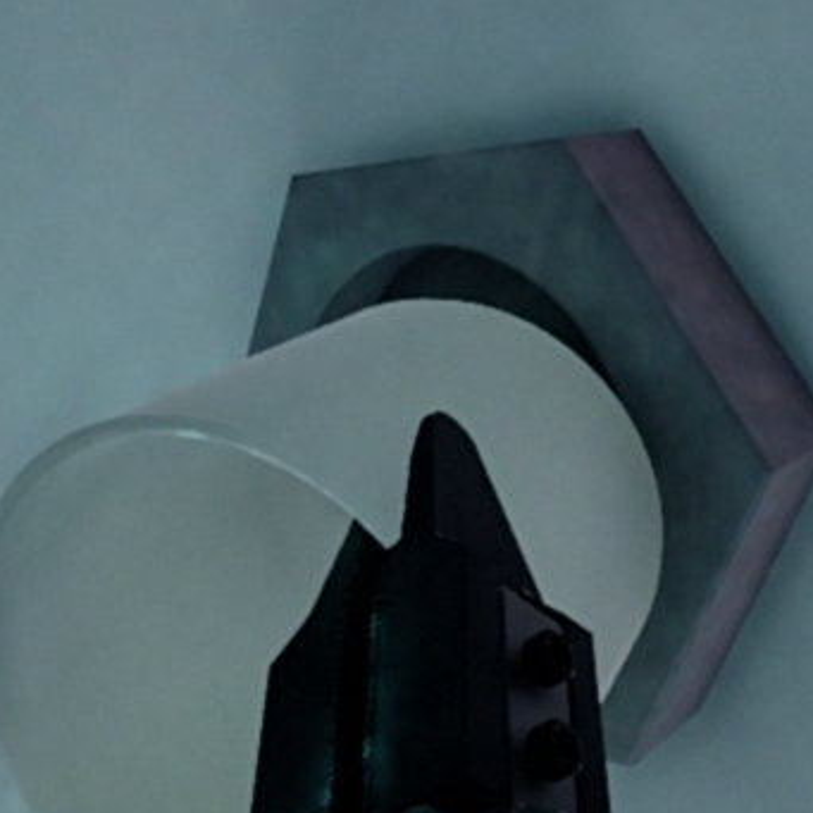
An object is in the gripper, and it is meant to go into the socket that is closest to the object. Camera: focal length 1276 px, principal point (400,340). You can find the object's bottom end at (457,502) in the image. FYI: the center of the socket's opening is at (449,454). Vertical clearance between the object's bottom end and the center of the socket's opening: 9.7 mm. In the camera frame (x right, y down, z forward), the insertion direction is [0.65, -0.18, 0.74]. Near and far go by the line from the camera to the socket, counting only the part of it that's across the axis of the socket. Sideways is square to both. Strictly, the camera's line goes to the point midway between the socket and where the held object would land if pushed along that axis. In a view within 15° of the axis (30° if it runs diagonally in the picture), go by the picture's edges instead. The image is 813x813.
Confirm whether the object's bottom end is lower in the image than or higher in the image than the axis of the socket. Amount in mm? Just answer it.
8.5 mm lower

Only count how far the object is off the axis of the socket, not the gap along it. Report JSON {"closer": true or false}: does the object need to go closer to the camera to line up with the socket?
{"closer": false}

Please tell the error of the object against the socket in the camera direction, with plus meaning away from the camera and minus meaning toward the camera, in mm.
-5.8 mm

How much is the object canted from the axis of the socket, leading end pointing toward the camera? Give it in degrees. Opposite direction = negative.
-11

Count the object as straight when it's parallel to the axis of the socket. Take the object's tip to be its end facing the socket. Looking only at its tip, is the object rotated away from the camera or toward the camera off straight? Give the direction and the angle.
Away from the camera, 11°

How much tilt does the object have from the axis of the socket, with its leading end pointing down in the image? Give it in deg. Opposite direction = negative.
-9
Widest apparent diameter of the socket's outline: 428 px
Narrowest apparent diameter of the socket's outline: 318 px
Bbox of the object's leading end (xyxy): [278, 297, 664, 693]
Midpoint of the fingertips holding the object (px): (430,419)
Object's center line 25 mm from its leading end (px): (394,558)
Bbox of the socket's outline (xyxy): [299, 244, 635, 658]
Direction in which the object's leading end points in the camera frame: [0.44, -0.25, 0.86]
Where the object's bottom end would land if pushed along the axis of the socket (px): (489,488)
